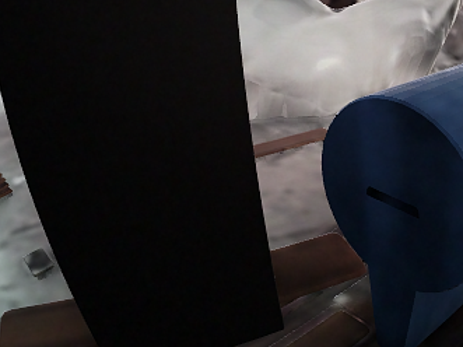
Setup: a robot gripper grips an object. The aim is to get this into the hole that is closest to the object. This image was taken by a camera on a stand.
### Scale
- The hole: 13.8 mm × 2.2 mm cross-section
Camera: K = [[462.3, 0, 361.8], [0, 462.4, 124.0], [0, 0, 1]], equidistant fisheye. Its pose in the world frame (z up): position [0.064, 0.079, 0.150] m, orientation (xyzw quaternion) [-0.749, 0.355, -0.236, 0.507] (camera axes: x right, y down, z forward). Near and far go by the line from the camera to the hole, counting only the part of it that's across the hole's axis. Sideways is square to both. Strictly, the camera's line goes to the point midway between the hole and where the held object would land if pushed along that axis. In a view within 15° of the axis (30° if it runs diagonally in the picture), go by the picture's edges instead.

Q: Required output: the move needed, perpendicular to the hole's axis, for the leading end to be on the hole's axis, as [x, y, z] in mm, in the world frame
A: [0.1, 1.8, 4.1]
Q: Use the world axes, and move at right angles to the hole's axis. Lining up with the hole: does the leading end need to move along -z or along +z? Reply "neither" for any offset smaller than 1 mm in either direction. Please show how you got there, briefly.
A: Move down in the image ≈ -4.1 mm, along [-0.06, -0.71, -0.70]
Move farther from the camera ≈ -1.6 mm, along [0.06, 0.70, -0.71]
z: -4.1 × -0.7 + -1.6 × -0.71 = 4.0 mm
Final answer: +z
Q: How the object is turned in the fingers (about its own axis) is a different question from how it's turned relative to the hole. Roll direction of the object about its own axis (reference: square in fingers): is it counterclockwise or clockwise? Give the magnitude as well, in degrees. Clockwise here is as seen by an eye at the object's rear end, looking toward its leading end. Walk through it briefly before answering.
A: Across its leading end, its midline runs from (339, 231) to (370, 269)
Square in the fingers, that would run from (339, 235) to (370, 265)
So it's rolled about 9° clockwise
Final answer: 9° clockwise
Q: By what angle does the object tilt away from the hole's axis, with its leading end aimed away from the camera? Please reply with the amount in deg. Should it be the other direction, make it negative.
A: -11
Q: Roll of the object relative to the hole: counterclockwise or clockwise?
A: clockwise
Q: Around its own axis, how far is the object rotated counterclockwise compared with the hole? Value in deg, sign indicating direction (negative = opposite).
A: -5
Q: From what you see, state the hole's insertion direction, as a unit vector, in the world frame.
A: [1.00, -0.08, 0.00]
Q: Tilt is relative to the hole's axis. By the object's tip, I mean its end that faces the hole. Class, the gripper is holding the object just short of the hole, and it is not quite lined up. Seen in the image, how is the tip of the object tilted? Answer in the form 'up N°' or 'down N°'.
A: down 12°
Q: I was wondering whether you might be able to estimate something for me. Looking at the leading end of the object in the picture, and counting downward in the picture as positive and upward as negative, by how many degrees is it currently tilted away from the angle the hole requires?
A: +12°
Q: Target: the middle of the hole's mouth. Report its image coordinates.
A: (391, 201)
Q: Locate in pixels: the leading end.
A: (353, 249)
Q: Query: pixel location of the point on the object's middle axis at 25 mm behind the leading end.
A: (219, 288)
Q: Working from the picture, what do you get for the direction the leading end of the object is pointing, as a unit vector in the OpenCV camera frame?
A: [0.87, -0.17, 0.46]
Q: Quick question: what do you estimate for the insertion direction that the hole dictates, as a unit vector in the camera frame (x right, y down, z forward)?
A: [0.70, -0.27, 0.66]
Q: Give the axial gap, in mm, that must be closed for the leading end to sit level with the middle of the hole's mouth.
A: 12.3 mm
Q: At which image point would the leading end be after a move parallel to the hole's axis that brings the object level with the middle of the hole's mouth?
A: (397, 221)
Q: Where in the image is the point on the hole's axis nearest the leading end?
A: (346, 227)
